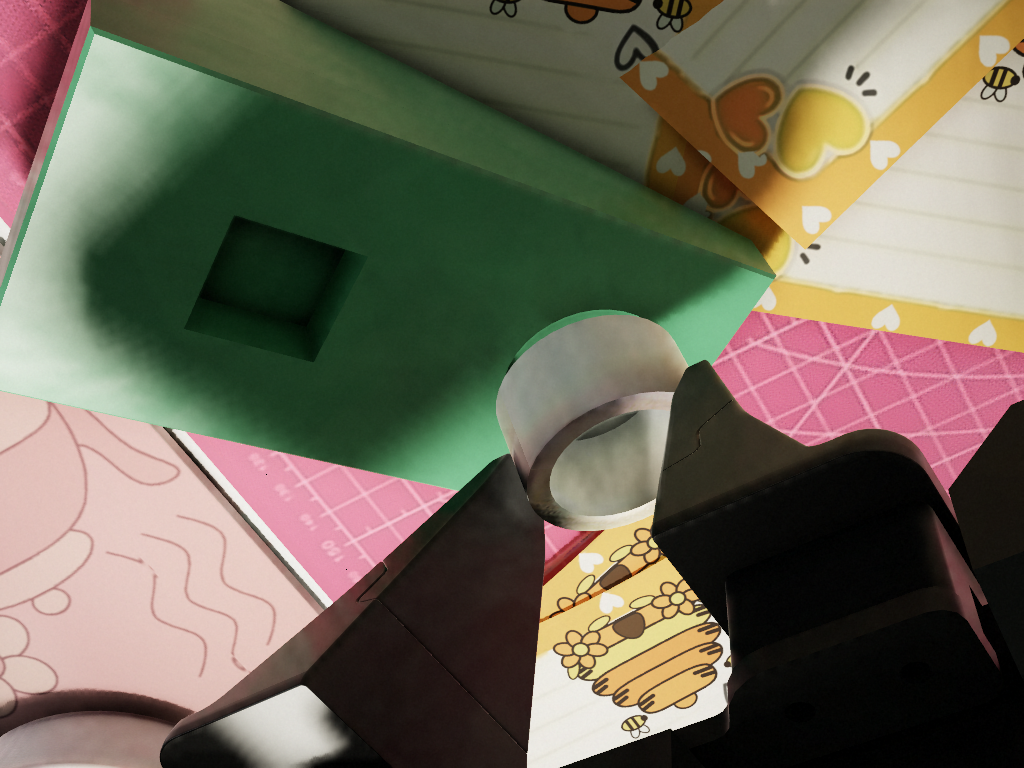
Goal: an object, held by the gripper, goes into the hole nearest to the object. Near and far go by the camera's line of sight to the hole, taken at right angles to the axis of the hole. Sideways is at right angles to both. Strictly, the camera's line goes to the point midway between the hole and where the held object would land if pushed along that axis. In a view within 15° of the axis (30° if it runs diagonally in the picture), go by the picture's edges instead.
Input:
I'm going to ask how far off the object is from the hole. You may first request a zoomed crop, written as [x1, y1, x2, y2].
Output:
[350, 0, 900, 550]
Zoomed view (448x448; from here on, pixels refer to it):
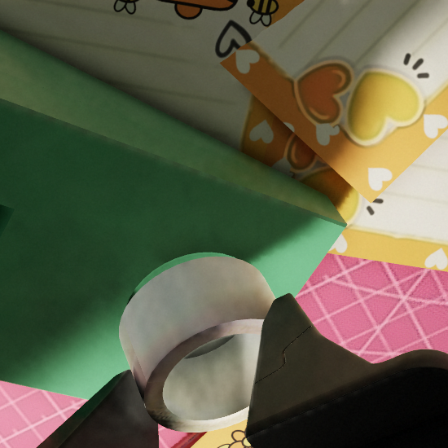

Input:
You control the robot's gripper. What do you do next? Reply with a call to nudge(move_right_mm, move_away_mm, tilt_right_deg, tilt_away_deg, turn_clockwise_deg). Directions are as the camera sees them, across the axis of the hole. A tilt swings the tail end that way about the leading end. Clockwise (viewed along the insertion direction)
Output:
nudge(0.1, 19.3, 0, -7, 0)
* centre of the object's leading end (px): [194, 315]
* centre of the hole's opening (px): [192, 309]
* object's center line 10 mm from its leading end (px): [209, 348]
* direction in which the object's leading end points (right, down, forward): [-0.28, -0.69, 0.66]
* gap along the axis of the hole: 22.6 mm
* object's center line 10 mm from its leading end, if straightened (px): [208, 345]
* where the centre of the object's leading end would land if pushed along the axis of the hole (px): [167, 256]
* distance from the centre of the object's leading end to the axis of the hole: 19.3 mm
